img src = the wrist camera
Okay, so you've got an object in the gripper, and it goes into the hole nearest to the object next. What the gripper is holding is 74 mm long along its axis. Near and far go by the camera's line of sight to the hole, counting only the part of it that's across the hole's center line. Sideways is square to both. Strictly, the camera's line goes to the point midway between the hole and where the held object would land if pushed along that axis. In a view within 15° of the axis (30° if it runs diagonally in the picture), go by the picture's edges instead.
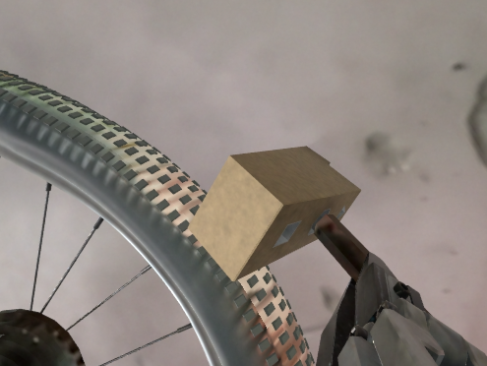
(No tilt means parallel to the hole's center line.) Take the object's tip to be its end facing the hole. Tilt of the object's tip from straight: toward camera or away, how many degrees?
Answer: Away, 15°
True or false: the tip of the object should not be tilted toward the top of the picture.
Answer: True
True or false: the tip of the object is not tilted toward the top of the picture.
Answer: False
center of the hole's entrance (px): x=319, y=221
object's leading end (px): x=323, y=224
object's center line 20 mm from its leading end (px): x=348, y=249
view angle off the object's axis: 62°
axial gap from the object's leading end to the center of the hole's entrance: 2.6 mm
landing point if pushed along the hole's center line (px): x=320, y=221
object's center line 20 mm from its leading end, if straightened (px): x=351, y=248
